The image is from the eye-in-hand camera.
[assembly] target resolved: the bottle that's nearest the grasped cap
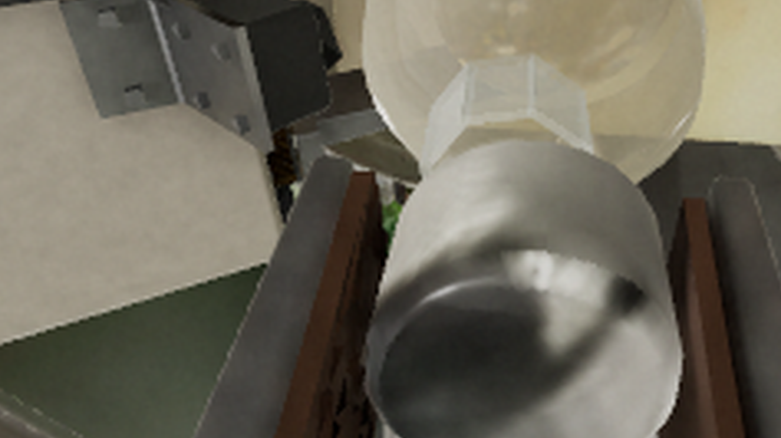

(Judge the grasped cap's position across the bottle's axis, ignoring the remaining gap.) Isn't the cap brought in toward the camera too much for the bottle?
Yes
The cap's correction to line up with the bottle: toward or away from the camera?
Away
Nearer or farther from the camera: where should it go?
farther
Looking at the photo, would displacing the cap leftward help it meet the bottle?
Yes
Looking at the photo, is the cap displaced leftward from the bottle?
No
